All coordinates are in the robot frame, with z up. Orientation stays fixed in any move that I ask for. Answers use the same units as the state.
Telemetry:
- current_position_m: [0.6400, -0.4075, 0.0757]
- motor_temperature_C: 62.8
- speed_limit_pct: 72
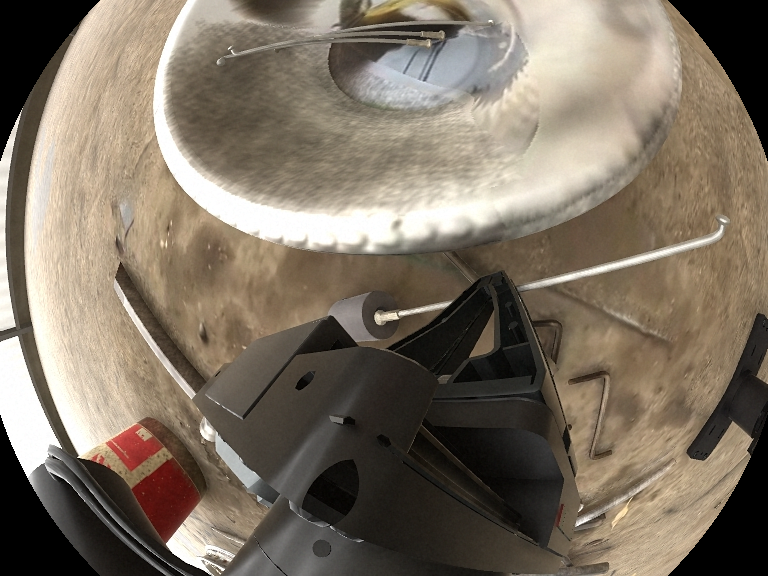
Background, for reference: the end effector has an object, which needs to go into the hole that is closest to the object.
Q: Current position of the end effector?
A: [0.6400, -0.4075, 0.0757]
